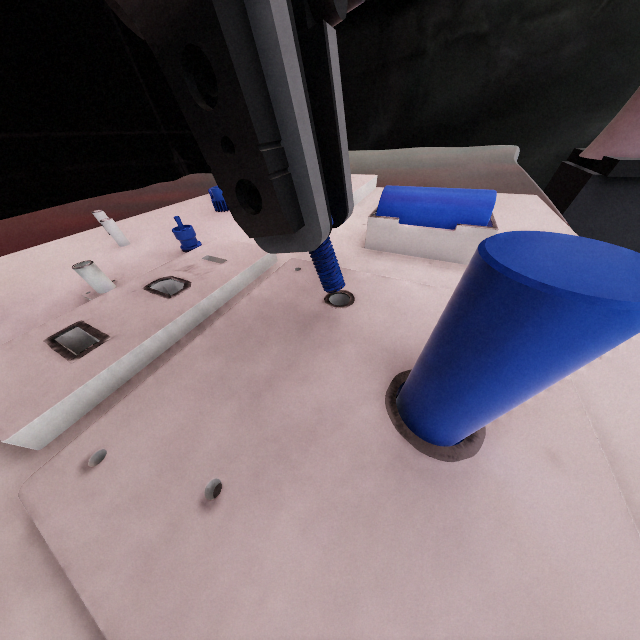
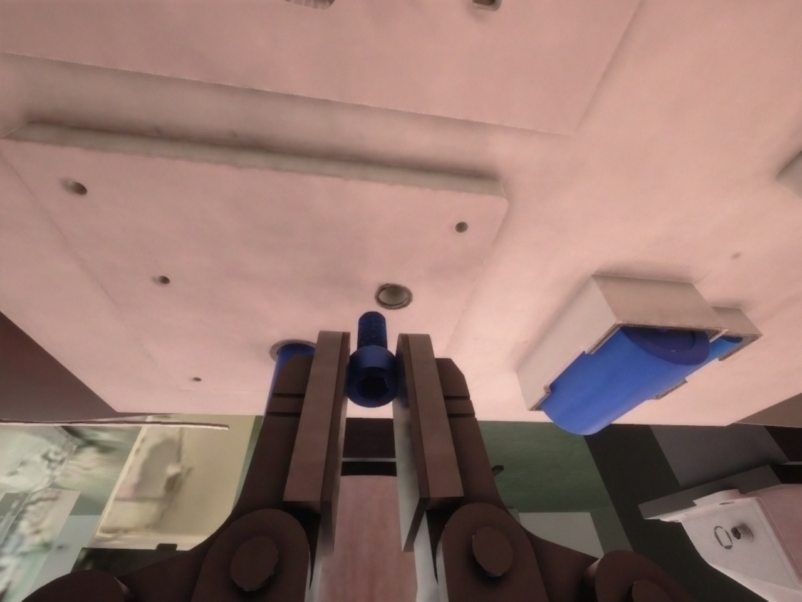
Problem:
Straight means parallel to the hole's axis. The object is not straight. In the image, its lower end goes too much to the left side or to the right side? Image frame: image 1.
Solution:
right
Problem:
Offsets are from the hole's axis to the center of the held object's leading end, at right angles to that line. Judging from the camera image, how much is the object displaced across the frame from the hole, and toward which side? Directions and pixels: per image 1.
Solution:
2.0 mm toward the left
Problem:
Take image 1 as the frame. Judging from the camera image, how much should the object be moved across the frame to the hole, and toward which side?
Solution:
2.0 mm toward the right
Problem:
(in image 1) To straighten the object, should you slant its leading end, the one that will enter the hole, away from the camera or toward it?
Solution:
away
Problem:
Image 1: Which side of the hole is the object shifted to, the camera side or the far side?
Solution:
The camera side, 6.1 mm.
